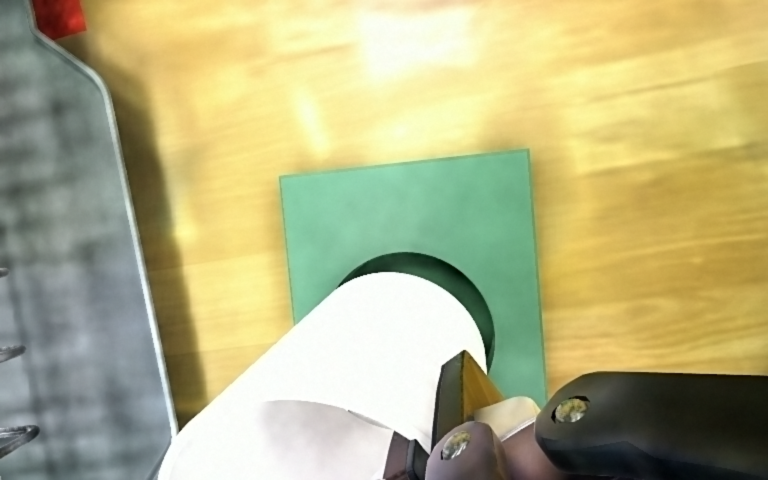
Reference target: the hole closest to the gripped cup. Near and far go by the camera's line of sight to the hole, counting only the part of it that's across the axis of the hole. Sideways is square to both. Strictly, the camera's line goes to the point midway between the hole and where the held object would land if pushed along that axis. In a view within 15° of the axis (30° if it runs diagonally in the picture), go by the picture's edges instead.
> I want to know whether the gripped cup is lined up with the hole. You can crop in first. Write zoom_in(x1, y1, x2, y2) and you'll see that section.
zoom_in(190, 50, 620, 480)
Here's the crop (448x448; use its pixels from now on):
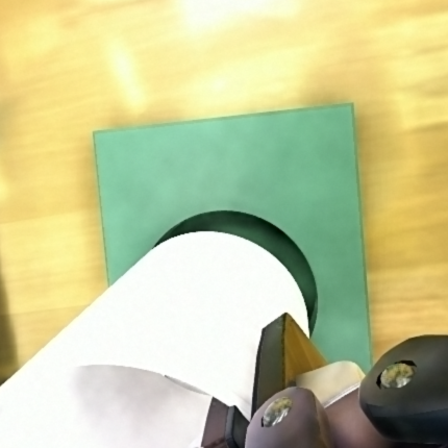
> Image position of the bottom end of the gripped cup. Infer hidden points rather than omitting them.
(213, 317)
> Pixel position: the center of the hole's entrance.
(225, 299)
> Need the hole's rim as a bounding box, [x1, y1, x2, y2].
[138, 210, 317, 387]
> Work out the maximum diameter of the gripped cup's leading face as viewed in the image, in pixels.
186 px
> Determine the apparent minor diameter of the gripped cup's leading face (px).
162 px
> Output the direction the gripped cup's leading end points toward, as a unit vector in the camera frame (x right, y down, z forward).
[0.21, -0.25, 0.95]
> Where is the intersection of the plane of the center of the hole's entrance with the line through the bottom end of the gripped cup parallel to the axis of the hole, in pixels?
(219, 305)
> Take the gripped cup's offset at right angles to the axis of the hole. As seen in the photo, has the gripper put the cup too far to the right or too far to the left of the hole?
It has put it too far to the left.
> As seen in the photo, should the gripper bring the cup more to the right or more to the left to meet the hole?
It should bring it more to the right.
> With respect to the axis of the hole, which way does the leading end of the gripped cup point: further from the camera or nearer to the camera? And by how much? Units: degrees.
nearer, 10.6°
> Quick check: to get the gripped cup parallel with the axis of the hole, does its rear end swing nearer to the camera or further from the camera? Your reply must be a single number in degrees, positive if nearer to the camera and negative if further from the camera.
10.6
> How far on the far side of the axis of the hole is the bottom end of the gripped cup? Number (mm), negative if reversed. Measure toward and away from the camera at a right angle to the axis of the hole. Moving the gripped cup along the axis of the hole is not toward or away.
3
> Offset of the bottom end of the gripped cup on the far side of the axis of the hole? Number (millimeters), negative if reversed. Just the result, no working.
3
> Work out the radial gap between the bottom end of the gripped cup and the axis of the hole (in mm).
3 mm
